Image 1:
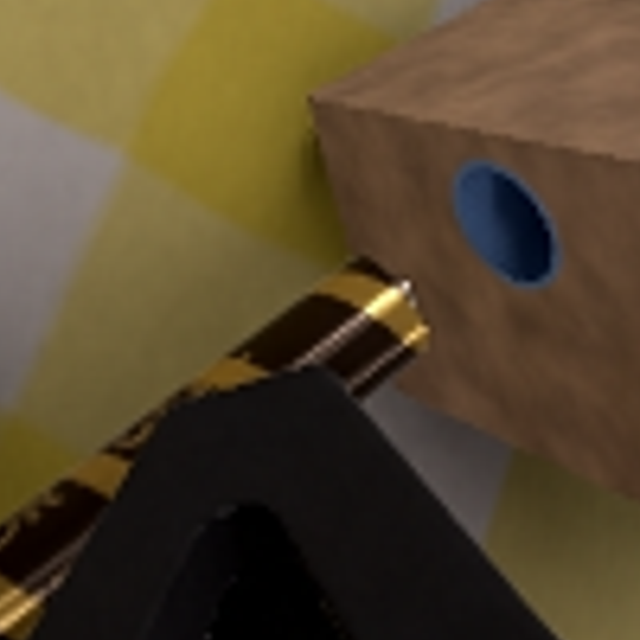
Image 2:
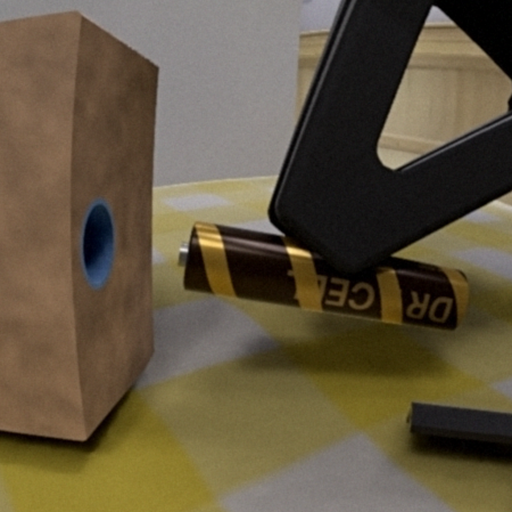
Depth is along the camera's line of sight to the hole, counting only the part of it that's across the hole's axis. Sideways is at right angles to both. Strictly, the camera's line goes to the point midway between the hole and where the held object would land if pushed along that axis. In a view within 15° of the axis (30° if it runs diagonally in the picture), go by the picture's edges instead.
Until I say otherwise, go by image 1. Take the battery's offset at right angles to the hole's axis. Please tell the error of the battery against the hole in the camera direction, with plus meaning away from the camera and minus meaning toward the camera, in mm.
+1.6 mm
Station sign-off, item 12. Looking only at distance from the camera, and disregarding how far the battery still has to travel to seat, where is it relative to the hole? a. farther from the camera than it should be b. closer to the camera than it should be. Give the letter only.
a
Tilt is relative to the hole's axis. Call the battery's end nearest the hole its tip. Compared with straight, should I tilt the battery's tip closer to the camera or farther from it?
Farther from the camera.
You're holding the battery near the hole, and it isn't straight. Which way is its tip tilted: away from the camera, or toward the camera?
toward
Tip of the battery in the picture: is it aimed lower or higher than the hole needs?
higher
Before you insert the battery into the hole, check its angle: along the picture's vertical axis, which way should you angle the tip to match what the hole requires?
Down
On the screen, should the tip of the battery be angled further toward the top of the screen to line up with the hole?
No
